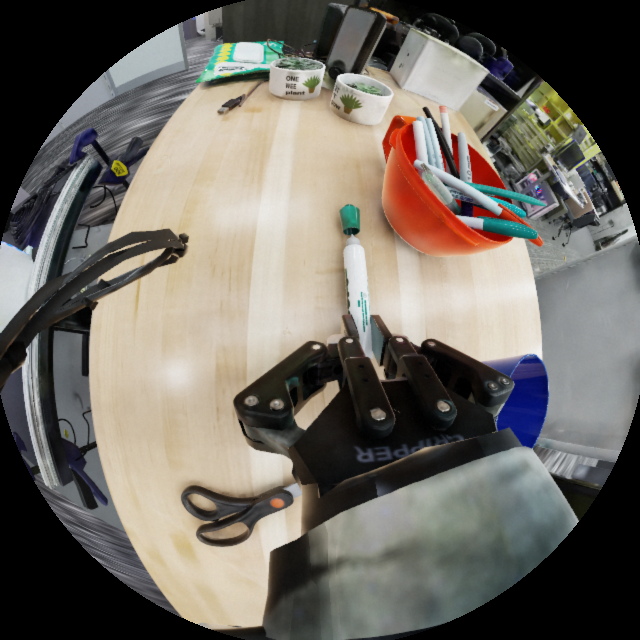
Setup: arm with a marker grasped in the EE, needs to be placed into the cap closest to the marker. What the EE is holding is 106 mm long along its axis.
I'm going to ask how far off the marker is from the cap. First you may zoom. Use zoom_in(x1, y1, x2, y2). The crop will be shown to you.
zoom_in(300, 200, 400, 300)
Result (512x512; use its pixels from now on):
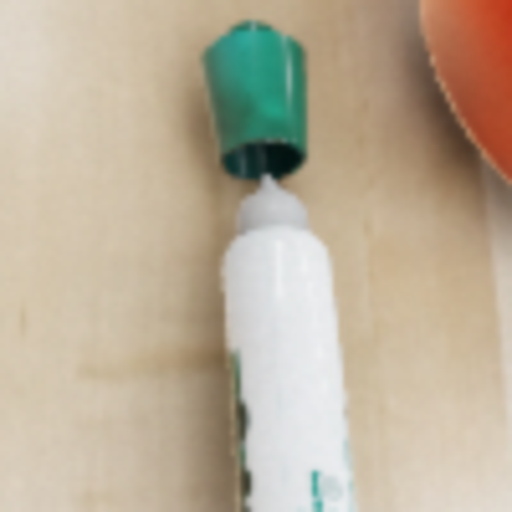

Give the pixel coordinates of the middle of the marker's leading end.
[267, 176]

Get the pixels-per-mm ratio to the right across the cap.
5.8

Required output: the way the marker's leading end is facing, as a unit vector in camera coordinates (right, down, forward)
[-0.02, -0.98, 0.22]

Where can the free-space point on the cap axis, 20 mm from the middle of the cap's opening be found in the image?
[273, 264]

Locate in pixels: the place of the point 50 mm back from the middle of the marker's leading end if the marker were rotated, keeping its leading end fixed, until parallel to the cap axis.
[291, 457]

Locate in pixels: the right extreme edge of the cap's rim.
[304, 157]

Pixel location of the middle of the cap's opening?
[263, 160]

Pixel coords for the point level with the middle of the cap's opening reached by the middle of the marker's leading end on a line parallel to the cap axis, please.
[264, 155]

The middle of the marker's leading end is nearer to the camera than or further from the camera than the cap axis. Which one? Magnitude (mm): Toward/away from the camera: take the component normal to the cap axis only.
nearer, 2.1 mm
